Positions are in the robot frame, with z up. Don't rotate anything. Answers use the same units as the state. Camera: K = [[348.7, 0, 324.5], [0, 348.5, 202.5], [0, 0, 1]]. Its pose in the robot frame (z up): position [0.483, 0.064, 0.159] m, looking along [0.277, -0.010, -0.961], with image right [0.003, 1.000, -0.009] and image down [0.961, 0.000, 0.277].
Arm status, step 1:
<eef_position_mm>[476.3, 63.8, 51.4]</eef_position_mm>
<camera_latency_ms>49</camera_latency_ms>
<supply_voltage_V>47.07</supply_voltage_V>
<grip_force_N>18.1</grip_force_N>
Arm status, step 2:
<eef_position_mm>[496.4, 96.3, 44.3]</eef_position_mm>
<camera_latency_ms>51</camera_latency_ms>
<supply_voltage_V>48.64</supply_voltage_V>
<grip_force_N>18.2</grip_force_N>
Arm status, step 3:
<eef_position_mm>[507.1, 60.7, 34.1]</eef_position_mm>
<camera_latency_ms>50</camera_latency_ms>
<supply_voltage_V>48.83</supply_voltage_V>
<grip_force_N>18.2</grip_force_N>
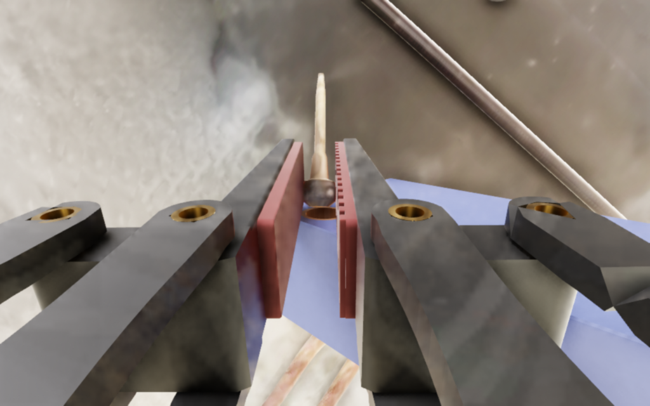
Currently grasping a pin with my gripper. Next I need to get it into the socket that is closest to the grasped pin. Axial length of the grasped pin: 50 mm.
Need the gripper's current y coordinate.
60.7 mm

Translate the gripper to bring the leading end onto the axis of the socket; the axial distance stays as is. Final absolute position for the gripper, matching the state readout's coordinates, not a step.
[507.1, 62.7, 34.3]

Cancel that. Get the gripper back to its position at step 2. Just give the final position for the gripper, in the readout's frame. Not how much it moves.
[496.4, 96.3, 44.3]

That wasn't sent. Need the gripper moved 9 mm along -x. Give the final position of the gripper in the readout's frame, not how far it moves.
[498.1, 60.7, 34.1]
